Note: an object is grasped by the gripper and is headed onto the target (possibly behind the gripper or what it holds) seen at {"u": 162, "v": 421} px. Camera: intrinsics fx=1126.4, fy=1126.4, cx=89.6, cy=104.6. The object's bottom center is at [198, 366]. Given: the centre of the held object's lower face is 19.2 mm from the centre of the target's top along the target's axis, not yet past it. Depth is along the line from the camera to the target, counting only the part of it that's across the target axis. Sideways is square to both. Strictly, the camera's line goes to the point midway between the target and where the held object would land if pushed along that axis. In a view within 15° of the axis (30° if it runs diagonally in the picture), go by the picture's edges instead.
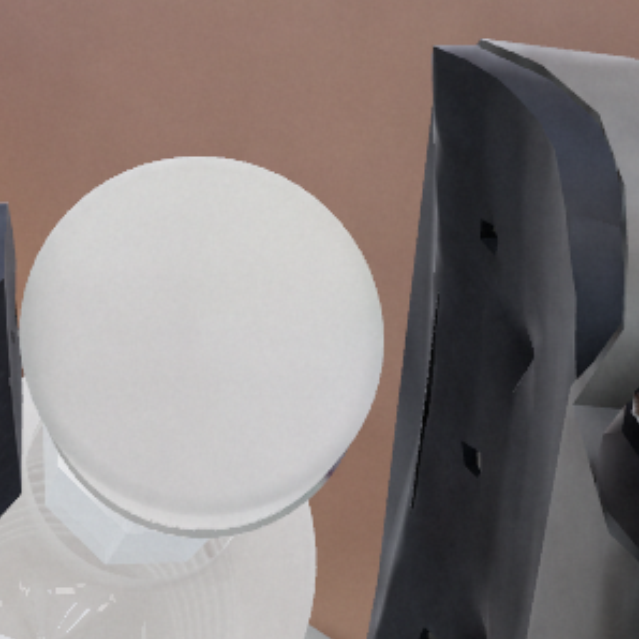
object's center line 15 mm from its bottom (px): [197, 332]
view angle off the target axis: 19°
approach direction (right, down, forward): [-0.12, 0.53, 0.84]
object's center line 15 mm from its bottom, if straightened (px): [231, 309]
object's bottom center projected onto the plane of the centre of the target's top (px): [164, 422]
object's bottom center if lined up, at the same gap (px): [195, 365]
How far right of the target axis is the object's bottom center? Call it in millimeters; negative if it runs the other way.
+0.3
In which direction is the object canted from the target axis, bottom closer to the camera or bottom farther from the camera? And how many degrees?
13° farther
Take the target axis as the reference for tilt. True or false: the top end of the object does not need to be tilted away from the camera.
False
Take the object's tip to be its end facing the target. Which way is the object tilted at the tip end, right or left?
Right
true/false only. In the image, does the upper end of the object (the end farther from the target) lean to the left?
true
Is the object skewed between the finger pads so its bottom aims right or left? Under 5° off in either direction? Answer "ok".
ok
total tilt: 15°
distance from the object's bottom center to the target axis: 0.3 mm
